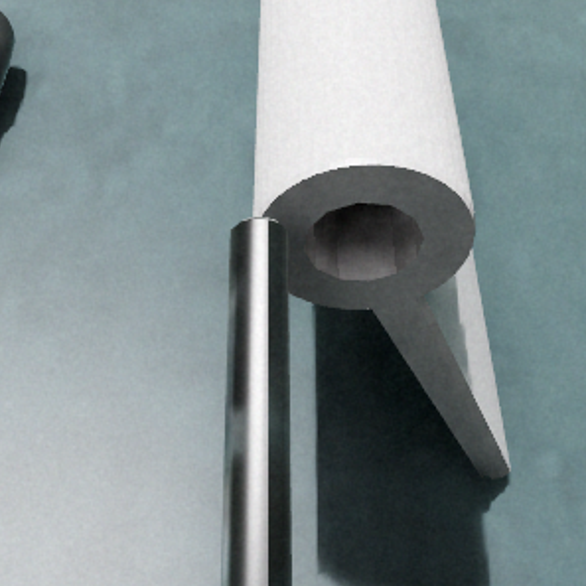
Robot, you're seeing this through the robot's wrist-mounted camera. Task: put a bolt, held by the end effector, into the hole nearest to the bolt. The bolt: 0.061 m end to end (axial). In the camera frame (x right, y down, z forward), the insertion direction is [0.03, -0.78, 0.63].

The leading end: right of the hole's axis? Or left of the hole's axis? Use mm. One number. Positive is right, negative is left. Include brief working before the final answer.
Leading end at x=258, y=229, hole at x=363, y=243
Gap along the axis ≈ 4.1 mm
Pushed straight in, it lands at x=259, y=189
Its miss has a component of 101.8 px left
Scale that way ≈ 12.6 px/mm
Offset = 101.8 / 12.6 = 8.1 mm
=> -8.1
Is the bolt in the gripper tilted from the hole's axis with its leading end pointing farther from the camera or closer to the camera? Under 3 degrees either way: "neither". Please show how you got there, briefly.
Leading end at x=258, y=229
20 mm back along its center line: x=256, y=497
If it were straight, that would be at x=251, y=477
The difference has a component of 25.3 px farther from the camera
At about 7.34 px/mm, that's 25.3 / 7.34 = 3.4 mm
Its tail end leans asin(3.4 / 20) = 10° that way, so its leading end points closer to the camera
=> closer
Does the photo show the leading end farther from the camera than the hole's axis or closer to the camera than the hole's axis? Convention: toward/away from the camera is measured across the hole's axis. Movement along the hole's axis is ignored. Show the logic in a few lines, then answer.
Leading end at x=258, y=229, hole at x=363, y=243
Gap along the axis ≈ 4.1 mm
Pushed straight in, it lands at x=259, y=189
Its miss has a component of 57.5 px closer to the camera
Scale that way ≈ 8.6 px/mm
Offset = 57.5 / 8.6 = 6.7 mm
=> closer
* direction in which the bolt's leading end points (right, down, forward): [0.02, -0.87, 0.48]
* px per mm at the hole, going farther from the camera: 8.1
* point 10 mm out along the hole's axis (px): x=370, y=344
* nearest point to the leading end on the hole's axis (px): x=365, y=283
